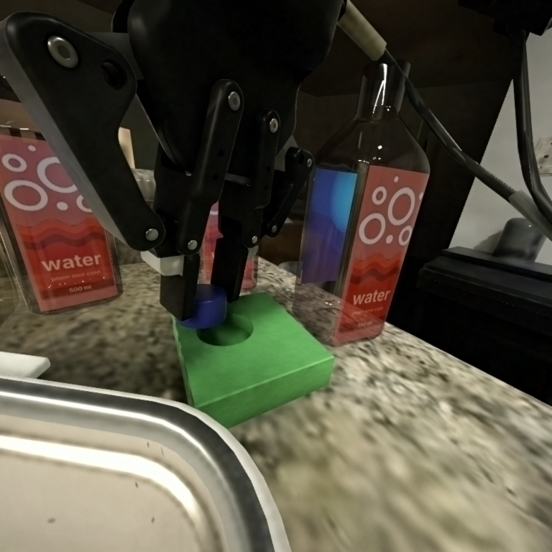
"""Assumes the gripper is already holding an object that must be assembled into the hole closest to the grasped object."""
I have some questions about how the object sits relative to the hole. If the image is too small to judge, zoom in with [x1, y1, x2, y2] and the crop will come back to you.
[130, 260, 300, 430]
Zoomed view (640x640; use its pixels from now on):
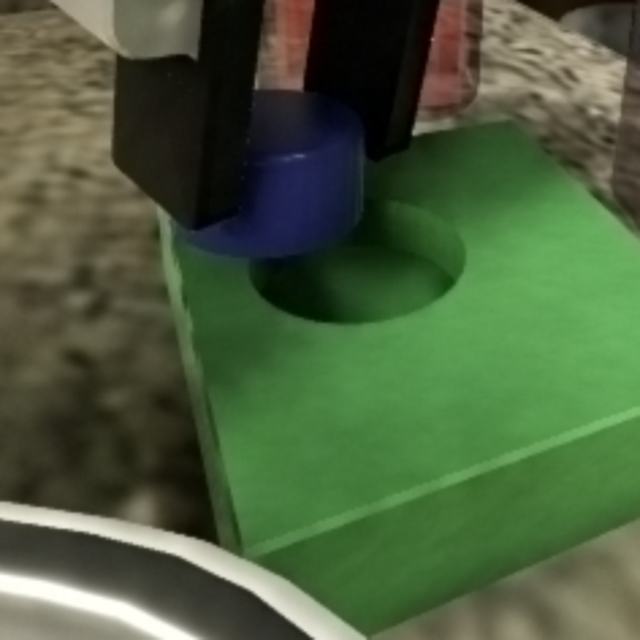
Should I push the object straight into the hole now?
No. Swing the object's back end 3° left and 3° toward the camera, pivoting on its lower end. Move the object 14.5 mm right and 10.3 mm toward the camera. Then push it straight in.
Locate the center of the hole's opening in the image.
[360, 254]
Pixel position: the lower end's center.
[268, 209]
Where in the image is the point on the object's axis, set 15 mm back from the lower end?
[270, 127]
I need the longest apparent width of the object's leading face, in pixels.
193 px
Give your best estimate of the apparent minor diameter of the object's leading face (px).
88 px
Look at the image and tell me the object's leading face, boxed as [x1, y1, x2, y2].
[168, 169, 361, 258]
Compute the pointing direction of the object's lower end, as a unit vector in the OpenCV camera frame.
[-0.11, 0.95, 0.30]
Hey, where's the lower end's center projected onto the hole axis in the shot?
[360, 236]
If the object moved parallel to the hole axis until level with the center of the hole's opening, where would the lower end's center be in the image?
[269, 226]
